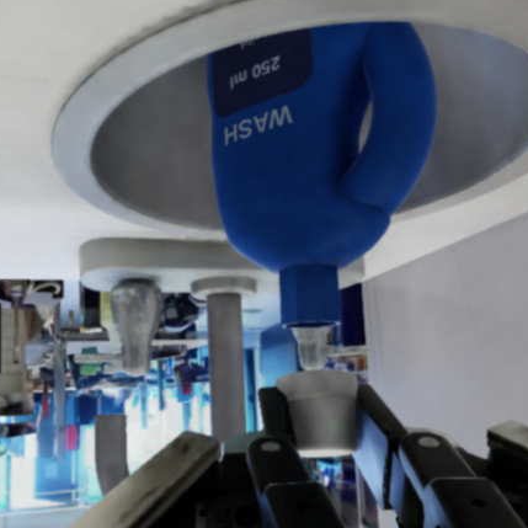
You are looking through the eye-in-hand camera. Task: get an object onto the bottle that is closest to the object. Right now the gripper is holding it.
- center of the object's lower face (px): [315, 379]
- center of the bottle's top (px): [310, 325]
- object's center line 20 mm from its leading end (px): [320, 443]
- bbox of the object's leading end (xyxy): [274, 369, 356, 388]
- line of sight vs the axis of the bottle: 83.2°
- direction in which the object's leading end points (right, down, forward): [-0.01, -0.94, 0.33]
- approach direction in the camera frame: [-0.03, -0.99, 0.12]
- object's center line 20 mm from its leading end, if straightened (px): [318, 444]
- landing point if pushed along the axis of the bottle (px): [311, 323]

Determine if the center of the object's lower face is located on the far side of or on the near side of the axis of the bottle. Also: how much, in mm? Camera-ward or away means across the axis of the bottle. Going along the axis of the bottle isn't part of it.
Hard to tell from this view: probably between 10.0 mm to the near side and 5.0 mm to the far side. A closer look or another angle would help.

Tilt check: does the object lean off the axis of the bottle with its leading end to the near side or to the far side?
far side

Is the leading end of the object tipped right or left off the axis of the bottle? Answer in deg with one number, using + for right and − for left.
-1.0
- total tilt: 13.0°
